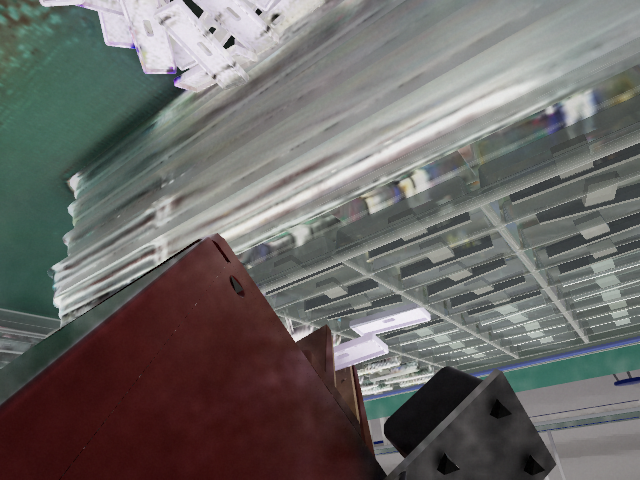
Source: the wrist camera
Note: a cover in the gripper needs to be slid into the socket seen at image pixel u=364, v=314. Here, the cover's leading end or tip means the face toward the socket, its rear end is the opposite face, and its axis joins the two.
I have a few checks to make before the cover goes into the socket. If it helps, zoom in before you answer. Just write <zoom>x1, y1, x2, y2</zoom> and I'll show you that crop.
<zoom>170, 160, 490, 480</zoom>
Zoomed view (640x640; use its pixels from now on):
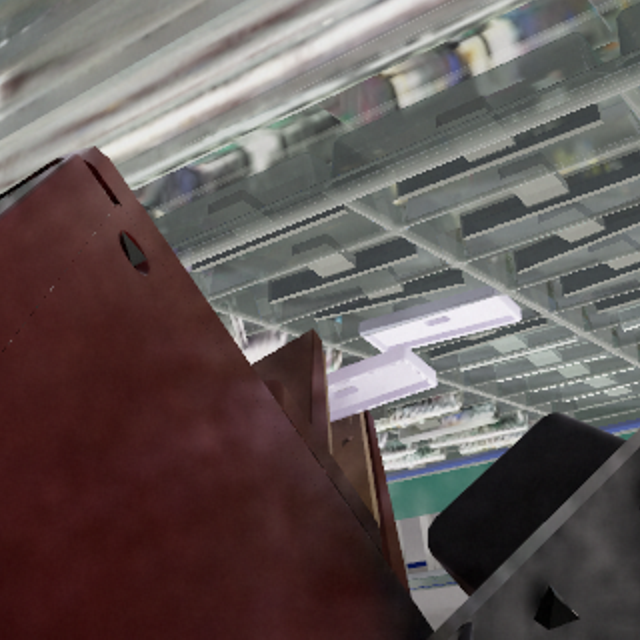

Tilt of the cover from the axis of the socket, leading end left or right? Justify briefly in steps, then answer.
Leading end at (343, 385)
10 mm back along its center line: (344, 432)
If it were straight, that would be at (350, 436)
The difference has a component of 5.2 px left
At about 5.2 px/mm, that's 5.2 / 5.2 = 1.0 mm
Its rear end leans asin(1.0 / 10) = 6° that way, so its leading end points right
So: right

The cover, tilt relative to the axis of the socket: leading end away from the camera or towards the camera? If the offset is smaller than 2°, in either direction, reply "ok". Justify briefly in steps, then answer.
If it were straight, the cover would be seen about 76° from end-on
It's seen about 60° from end-on
Its rear end leans 76 - 60 = 16° towards the camera, so its leading end points away from the camera
So: away
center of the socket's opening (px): (388, 309)
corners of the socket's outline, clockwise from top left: (279, 326), (454, 267), (500, 293), (334, 344)
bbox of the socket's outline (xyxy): [279, 267, 500, 344]
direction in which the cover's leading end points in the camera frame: [0.03, -0.71, 0.71]
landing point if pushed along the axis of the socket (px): (334, 316)
